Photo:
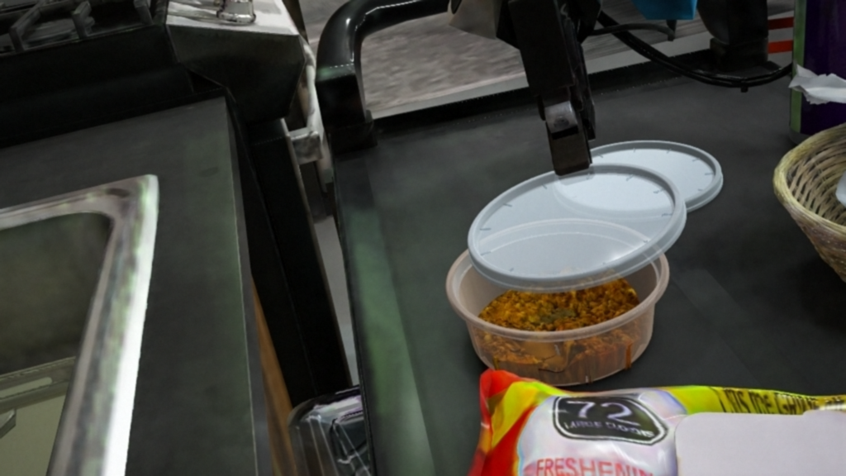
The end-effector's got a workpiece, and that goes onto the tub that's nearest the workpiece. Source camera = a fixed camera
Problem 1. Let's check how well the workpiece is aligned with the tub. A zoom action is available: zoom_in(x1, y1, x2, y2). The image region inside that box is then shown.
zoom_in(360, 56, 780, 476)
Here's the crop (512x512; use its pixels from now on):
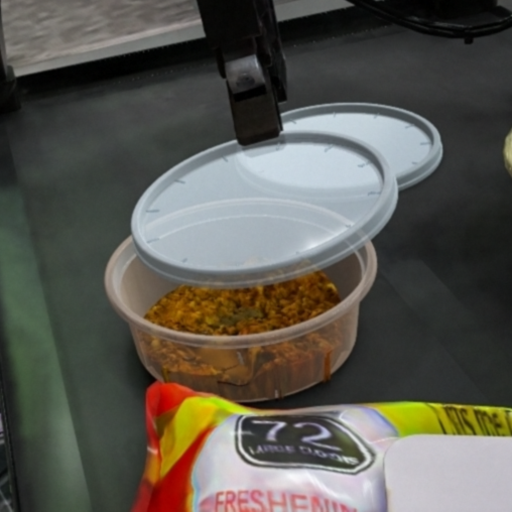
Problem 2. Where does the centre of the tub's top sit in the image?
(236, 259)
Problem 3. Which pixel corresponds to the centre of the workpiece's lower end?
(260, 209)
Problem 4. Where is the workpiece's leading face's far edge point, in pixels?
(252, 148)
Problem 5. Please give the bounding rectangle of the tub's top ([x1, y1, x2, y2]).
[104, 197, 374, 337]
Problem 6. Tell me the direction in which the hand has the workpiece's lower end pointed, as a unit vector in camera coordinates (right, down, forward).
[0.29, 0.83, 0.47]
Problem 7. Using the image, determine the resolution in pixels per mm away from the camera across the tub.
1.2
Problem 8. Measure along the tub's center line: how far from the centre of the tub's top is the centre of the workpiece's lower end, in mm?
10.9 mm
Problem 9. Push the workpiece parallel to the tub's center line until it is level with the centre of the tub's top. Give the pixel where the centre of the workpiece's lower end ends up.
(262, 230)
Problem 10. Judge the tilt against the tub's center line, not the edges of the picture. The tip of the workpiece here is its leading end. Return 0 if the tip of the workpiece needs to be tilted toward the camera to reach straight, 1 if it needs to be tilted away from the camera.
0
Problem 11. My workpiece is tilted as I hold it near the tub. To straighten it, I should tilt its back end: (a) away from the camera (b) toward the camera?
a
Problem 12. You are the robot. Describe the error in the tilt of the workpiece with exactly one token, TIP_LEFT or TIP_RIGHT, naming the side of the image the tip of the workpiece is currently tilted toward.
TIP_RIGHT
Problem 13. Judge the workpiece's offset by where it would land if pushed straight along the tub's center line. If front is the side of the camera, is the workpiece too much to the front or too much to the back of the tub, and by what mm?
Too much to the back, 24.2 mm.
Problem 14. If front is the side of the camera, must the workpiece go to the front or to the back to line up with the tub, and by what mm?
To the front, 24.2 mm.
